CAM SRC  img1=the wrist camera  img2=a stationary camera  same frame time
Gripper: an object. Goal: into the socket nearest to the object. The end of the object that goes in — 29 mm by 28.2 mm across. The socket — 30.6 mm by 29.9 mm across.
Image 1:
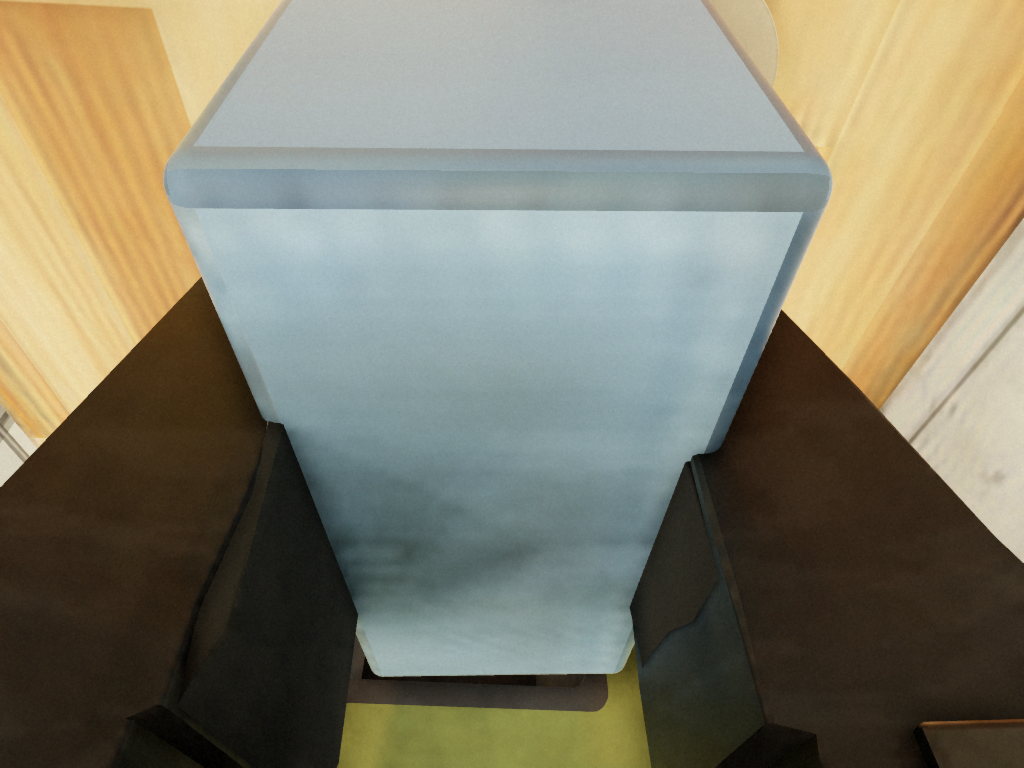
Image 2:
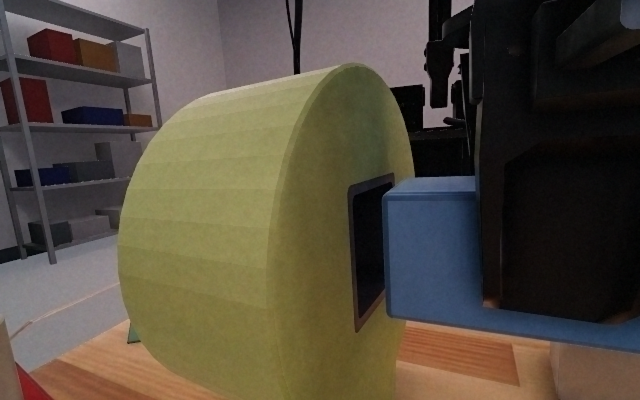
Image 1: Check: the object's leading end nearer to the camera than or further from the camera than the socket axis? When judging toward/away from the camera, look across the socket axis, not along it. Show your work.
Image 1: leading end at (498, 559), socket at (468, 562)
Image 2: leading end at (394, 239), socket at (377, 242)
Let g be the gap along the axis, d the offset away from image 1's camera, and s the offset to the right in image 1
s ≈ 3.6 mm
In image 1 it looks 1.0 mm out along the axis: 0.45 g + 0.89 d - 0.04 s = 1.0
In image 2 it looks 4.2 mm out along the axis: 0.94 g + 0.05 d - 0.33 s = 4.2
Solving: g = 5.8 mm, d = -1.7 mm
Answer: Nearer

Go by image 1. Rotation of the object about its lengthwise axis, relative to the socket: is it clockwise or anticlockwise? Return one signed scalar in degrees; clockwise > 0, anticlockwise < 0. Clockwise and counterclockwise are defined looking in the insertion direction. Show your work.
Across its leading end, its midline runs from (385, 559) to (609, 558)
Matched to the socket, that would run from (385, 558) to (609, 560)
So it's rolled about 1° anticlockwise
Answer: -1

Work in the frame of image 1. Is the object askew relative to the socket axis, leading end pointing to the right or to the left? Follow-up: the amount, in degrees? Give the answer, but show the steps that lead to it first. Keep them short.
Leading end at (498, 559)
50 mm back along its center line: (503, 204)
If it were straight, that would be at (586, 212)
The difference has a component of 82.3 px to the left
At about 14.88 px/mm, that's 82.3 / 14.88 = 5.5 mm
Its rear end leans asin(5.5 / 50) = 6° that way, so its leading end points to the right
Answer: Right, 6 deg

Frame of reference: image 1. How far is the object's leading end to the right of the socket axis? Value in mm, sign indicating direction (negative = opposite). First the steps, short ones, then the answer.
Leading end at (498, 559), socket at (468, 562)
Gap along the axis ≈ 5.9 mm
Pushed straight in, it lands at (492, 579)
Its miss has a component of 27.1 px to the right
Scale that way ≈ 7.51 px/mm
Offset = 27.1 / 7.51 = 3.6 mm
Answer: 3.6

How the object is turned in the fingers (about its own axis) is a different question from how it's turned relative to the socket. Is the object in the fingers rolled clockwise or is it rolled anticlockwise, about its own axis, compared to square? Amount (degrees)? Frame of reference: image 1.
Clockwise, 1 deg
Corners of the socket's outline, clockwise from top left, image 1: (372, 460), (570, 475), (587, 688), (333, 677)
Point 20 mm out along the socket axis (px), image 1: (484, 479)
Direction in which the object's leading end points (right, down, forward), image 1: [-0.02, 0.68, 0.73]
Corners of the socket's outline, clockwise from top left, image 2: (352, 196), (392, 181), (395, 275), (358, 320)
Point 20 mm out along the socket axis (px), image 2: (456, 249)
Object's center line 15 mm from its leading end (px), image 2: (458, 243)
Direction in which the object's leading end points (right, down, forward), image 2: [-0.91, 0.00, 0.41]
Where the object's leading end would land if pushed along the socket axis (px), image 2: (372, 237)
